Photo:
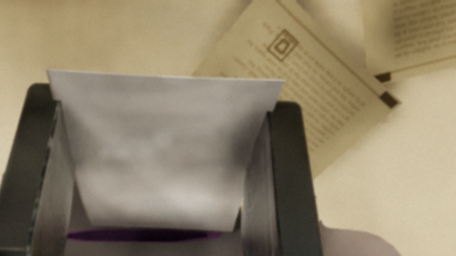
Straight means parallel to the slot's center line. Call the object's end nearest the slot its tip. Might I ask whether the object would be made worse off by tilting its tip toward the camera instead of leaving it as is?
No
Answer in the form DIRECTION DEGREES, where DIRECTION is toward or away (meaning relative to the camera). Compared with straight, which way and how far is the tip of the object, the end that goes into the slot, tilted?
away 14
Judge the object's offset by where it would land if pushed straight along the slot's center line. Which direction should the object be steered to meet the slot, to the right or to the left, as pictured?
It should be steered to the left.
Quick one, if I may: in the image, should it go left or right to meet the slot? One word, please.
left
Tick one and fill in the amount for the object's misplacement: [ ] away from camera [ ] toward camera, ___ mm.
Away from camera, 1.0 mm
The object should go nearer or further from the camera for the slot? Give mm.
Nearer, 1.0 mm.
